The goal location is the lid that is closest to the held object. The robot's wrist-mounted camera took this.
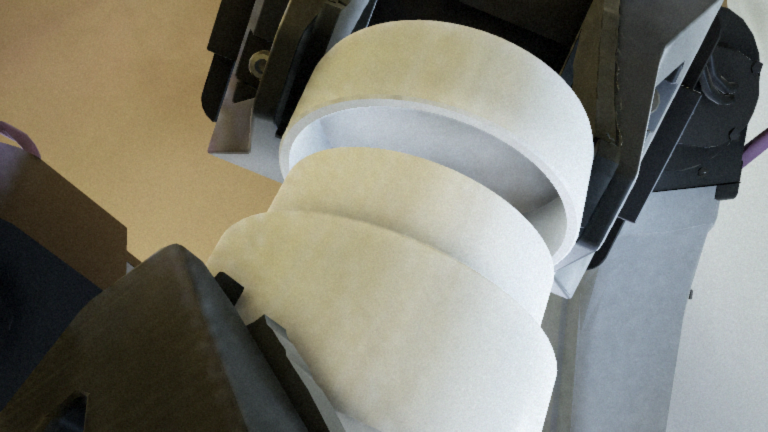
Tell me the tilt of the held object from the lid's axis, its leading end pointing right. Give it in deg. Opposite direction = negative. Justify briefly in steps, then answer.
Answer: Leading end at (413, 242)
10 mm back along its center line: (378, 326)
If it were straight, that would be at (385, 329)
The difference has a component of 7.3 px left
At about 10.5 px/mm, that's 7.3 / 10.5 = 0.7 mm
Its tail end leans asin(0.7 / 10) = 4° that way, so its leading end points right
Answer: 4
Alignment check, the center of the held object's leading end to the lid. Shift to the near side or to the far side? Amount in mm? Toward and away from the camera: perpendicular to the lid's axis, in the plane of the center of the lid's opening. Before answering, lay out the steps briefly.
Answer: Leading end at (413, 242), lid at (422, 204)
Gap along the axis ≈ 6.3 mm
Pushed straight in, it lands at (429, 192)
Its miss has a component of 12.8 px to the near side
Scale that way ≈ 5.05 px/mm
Offset = 12.8 / 5.05 = 2.5 mm
Answer: 2.5 mm to the far side
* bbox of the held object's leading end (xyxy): [283, 147, 553, 317]
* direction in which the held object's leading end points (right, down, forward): [0.35, -0.79, 0.50]
